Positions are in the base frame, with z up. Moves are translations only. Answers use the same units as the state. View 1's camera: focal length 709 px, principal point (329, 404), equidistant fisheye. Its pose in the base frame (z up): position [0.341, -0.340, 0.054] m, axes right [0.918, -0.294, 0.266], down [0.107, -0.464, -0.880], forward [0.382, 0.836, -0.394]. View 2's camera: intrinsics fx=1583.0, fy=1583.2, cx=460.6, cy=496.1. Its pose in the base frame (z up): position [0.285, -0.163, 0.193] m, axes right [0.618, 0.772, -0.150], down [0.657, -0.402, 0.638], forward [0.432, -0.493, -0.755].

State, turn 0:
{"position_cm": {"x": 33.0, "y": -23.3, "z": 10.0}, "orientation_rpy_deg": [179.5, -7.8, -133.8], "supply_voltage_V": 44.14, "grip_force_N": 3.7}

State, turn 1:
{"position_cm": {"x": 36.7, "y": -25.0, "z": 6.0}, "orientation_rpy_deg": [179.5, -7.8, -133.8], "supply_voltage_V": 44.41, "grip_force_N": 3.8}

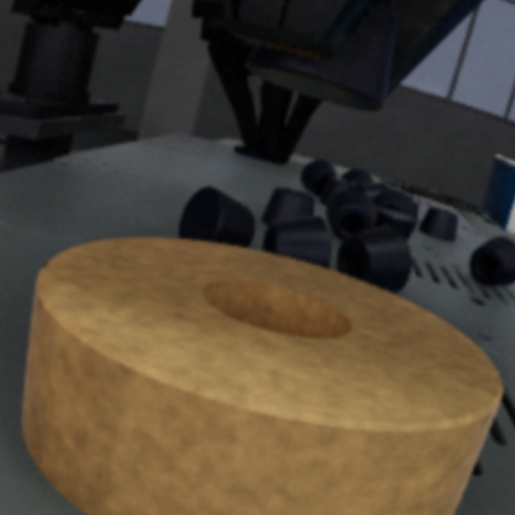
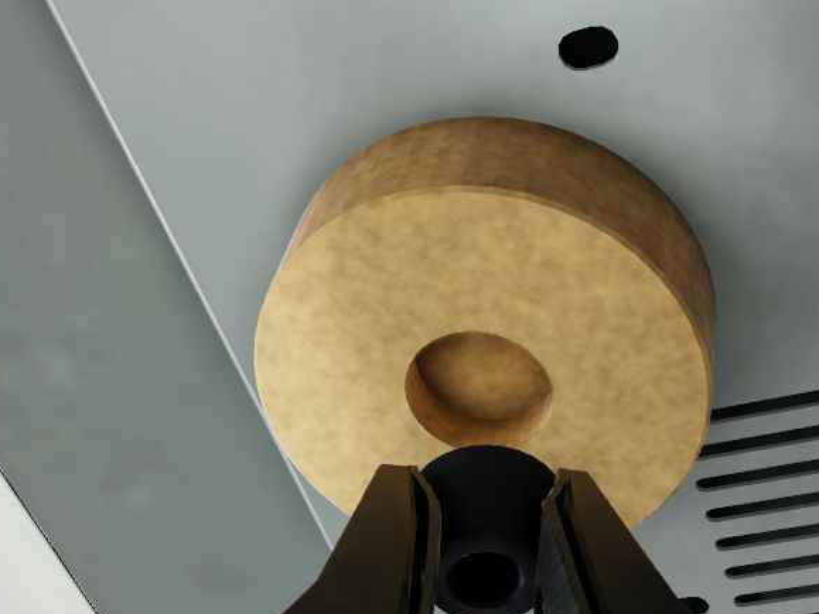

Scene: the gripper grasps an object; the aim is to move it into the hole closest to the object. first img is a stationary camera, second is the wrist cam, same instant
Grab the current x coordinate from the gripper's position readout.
36.7 cm

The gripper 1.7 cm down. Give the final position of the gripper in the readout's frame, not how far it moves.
{"x": 36.7, "y": -25.0, "z": 4.3}

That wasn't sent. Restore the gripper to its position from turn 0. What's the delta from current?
{"x": -3.7, "y": 1.7, "z": 4.0}
